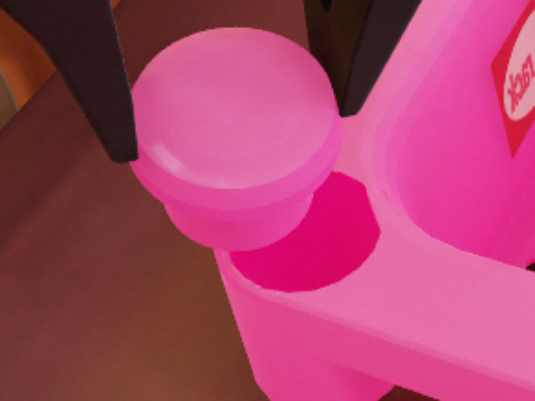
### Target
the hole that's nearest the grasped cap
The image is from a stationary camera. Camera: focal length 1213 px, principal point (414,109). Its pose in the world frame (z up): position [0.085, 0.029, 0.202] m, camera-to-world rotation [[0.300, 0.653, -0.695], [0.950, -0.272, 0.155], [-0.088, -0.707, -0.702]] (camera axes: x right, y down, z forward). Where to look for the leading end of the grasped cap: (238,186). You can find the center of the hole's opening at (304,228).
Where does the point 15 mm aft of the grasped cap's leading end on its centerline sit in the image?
(234,126)
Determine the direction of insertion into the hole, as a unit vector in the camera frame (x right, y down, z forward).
[0.09, 0.71, 0.70]
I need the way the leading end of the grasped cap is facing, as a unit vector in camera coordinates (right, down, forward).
[-0.08, 0.60, 0.80]
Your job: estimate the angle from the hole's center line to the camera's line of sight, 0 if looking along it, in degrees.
40.9
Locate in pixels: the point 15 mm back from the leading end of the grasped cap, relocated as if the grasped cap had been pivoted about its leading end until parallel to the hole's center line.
(217,114)
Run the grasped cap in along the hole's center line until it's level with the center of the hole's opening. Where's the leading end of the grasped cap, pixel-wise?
(249,225)
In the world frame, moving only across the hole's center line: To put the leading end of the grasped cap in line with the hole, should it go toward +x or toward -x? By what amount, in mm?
4 mm +x
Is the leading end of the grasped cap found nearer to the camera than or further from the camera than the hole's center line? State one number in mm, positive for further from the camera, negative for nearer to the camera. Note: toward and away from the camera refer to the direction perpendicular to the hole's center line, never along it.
3
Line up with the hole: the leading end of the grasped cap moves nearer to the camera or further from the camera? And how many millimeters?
3 mm nearer
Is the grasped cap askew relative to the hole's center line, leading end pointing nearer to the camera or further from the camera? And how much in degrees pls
10.7 deg further
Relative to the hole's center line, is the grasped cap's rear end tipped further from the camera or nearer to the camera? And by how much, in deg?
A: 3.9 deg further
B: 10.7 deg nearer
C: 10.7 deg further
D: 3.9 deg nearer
B
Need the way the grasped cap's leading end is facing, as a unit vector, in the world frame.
[-0.19, -0.12, -0.98]
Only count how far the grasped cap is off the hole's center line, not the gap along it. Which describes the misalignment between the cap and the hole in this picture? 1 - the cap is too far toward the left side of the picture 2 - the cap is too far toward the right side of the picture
1
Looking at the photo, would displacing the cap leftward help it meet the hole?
No
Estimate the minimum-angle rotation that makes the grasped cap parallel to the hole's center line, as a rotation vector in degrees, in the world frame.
[7, -11, 0]
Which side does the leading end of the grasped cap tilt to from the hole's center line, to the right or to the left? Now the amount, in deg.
7.0 deg left
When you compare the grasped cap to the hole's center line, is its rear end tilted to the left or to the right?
right
